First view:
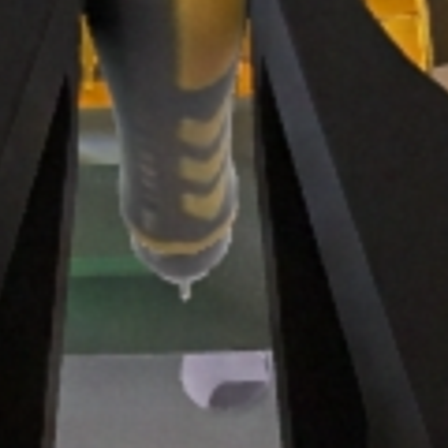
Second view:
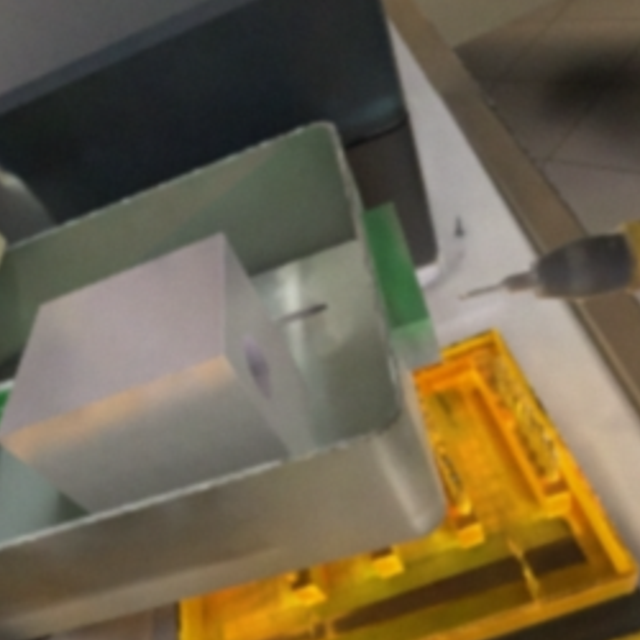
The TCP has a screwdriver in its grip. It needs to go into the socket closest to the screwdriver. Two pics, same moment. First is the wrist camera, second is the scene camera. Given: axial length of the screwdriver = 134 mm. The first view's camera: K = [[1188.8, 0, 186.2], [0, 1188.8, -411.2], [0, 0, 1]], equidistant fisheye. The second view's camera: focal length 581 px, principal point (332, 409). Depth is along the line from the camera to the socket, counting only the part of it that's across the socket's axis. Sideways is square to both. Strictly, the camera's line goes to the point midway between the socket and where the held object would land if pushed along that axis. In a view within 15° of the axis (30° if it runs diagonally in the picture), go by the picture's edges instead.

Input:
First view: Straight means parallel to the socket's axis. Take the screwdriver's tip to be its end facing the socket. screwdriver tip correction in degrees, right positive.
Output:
8
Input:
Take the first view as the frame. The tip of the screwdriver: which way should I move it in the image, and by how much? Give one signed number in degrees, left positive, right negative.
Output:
-8°
